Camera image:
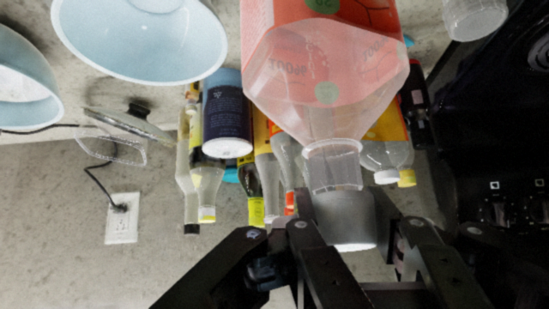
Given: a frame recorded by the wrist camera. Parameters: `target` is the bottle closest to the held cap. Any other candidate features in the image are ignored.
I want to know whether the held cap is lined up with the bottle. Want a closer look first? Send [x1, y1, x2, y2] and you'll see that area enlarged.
[280, 150, 400, 270]
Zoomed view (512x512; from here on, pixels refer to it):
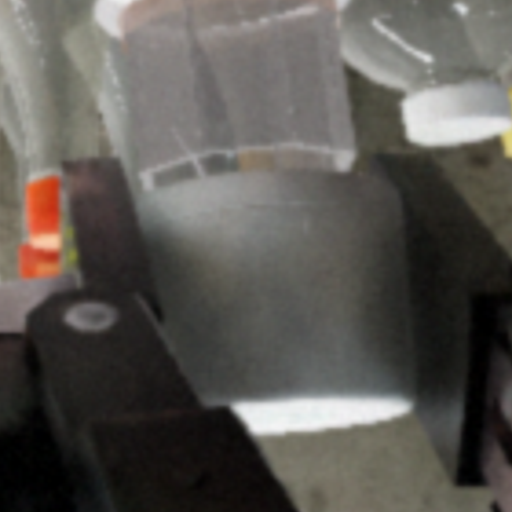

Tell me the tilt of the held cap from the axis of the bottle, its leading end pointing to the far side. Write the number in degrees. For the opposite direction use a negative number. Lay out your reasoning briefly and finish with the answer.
If it were straight, the held cap would be seen about 79° from end-on
It's seen about 75° from end-on
Its tail end leans 79 - 75 = 4° to the near side, so its leading end points to the far side
=> 4

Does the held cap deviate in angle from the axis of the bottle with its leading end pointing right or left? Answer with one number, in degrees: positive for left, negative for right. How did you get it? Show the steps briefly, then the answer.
Leading end at x=255, y=208
20 mm back along its center line: x=275, y=385
If it were straight, that would be at x=278, y=386
The difference has a component of 2.8 px left
At about 9.22 px/mm, that's 2.8 / 9.22 = 0.3 mm
Its tail end leans asin(0.3 / 20) = 1° that way, so its leading end points right
=> -1
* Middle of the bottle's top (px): x=245, y=172
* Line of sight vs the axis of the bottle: 78°
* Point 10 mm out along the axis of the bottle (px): x=256, y=254
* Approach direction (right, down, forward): [-0.06, -0.94, 0.34]

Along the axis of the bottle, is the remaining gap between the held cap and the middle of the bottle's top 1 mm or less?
No
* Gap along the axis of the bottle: 5.7 mm
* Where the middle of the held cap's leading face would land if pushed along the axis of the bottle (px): x=249, y=160
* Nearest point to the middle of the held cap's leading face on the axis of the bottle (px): x=251, y=218
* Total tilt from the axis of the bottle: 4°
